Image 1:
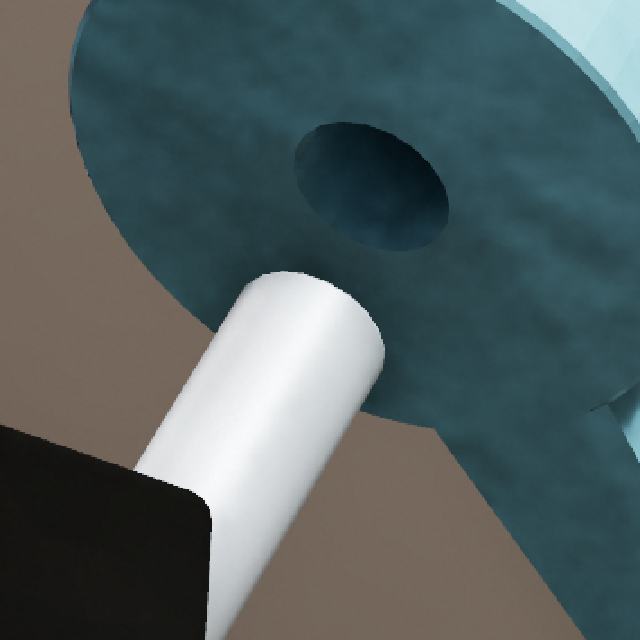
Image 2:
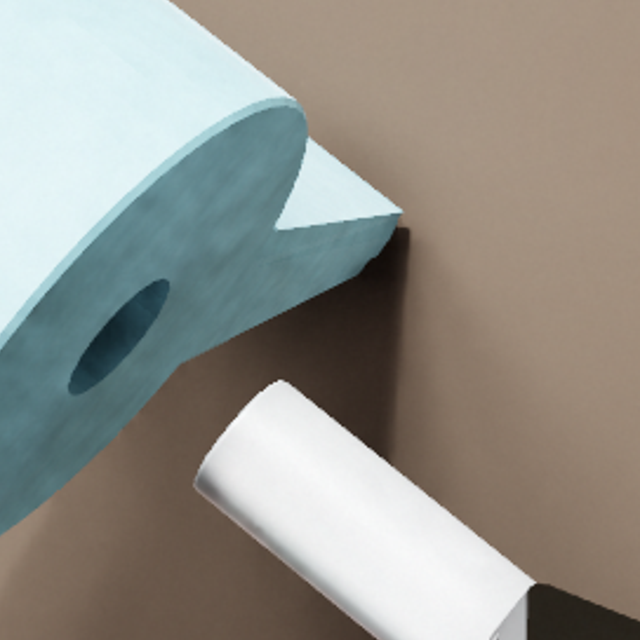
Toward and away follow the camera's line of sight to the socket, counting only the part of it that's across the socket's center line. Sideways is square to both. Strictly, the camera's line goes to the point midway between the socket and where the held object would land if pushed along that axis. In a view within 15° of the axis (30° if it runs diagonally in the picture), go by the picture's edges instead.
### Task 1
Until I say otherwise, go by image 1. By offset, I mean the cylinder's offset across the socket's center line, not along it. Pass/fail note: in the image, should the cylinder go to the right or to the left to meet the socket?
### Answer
To the left

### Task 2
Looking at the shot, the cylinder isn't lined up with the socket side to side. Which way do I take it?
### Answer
Left

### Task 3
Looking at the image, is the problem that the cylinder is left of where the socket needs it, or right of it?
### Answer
It's right of it.

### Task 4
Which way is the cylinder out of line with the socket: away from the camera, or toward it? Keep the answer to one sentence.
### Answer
It is out of line away from the camera.
